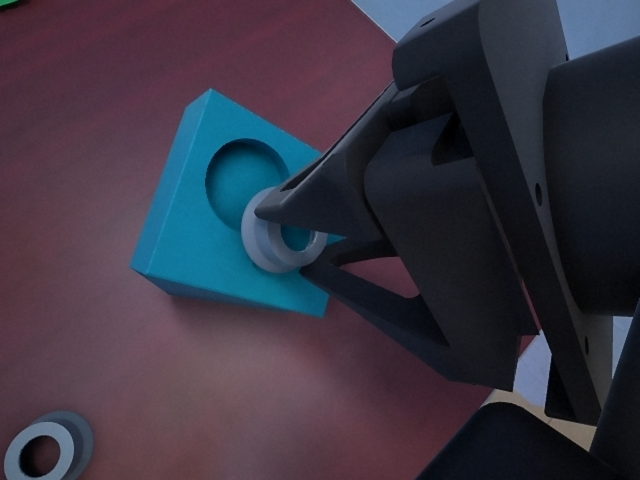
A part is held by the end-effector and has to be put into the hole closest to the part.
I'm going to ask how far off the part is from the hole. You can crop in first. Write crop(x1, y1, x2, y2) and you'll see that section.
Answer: crop(180, 50, 460, 330)
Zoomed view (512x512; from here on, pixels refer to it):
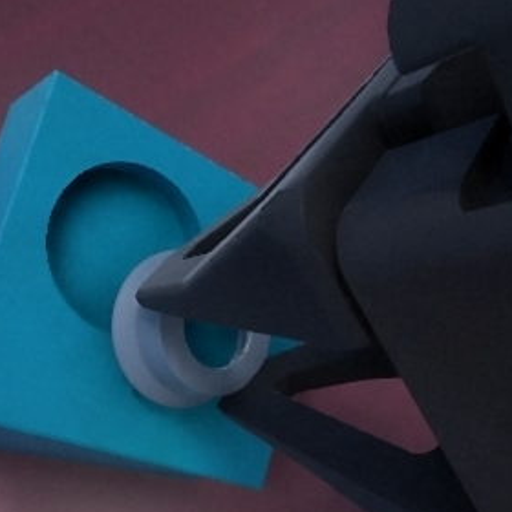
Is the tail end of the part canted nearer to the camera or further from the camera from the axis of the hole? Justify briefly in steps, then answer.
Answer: If it were straight, the part would be seen about 31° from end-on
It's seen about 33° from end-on
Its tail end leans 33 - 31 = 2° further from the camera, so its leading end points nearer to the camera
So: further
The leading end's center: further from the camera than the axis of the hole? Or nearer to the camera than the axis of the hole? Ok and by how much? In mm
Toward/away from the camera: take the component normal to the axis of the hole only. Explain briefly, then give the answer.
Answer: Leading end at (182, 329), hole at (131, 249)
Gap along the axis ≈ 3.2 mm
Pushed straight in, it lands at (175, 328)
Its miss has a component of 38.0 px further from the camera
Scale that way ≈ 3.68 px/mm
Offset = 38.0 / 3.68 = 10.3 mm
So: 10.3 mm further
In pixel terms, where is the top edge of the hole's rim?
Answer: (124, 161)
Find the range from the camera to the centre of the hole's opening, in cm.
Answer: 16.5 cm
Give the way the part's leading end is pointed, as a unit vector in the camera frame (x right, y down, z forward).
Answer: [-0.63, 0.00, 0.78]
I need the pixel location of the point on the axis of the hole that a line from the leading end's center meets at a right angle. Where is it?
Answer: (137, 248)
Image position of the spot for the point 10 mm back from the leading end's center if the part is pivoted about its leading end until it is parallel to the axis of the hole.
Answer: (204, 329)
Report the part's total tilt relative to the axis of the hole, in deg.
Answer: 3
